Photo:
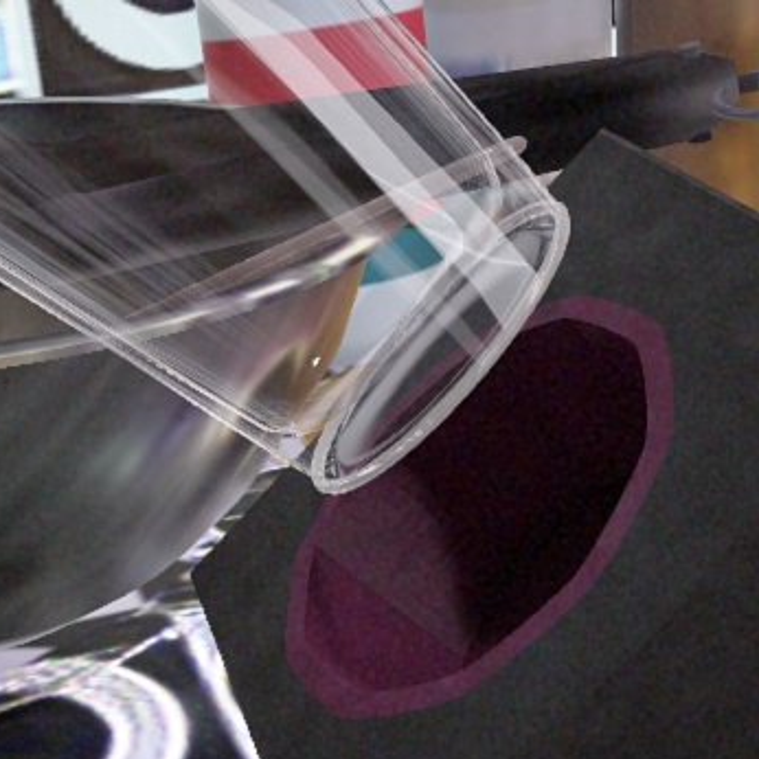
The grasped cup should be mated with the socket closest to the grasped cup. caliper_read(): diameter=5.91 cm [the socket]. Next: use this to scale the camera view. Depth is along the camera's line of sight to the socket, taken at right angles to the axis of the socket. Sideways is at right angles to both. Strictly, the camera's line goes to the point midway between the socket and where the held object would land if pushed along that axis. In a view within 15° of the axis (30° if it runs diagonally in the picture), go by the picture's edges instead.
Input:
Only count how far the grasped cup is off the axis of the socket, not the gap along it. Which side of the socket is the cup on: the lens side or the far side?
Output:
the far side
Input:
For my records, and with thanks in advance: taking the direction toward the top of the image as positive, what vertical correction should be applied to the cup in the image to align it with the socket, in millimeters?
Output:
-13.2 mm
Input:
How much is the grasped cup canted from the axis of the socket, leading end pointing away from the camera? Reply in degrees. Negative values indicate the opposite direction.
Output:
-13.0
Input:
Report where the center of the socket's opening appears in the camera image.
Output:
(462, 499)
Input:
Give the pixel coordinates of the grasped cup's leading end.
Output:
(439, 351)
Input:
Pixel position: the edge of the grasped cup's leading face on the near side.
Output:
(482, 381)
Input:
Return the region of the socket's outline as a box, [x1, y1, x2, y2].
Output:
[304, 319, 647, 691]
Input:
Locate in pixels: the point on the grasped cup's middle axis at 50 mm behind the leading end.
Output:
(165, 118)
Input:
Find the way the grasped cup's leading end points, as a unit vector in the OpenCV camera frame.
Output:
[0.77, 0.60, 0.22]
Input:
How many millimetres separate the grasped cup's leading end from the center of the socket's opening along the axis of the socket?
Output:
6.5 mm
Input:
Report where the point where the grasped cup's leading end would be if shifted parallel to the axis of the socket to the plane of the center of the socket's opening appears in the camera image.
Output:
(469, 378)
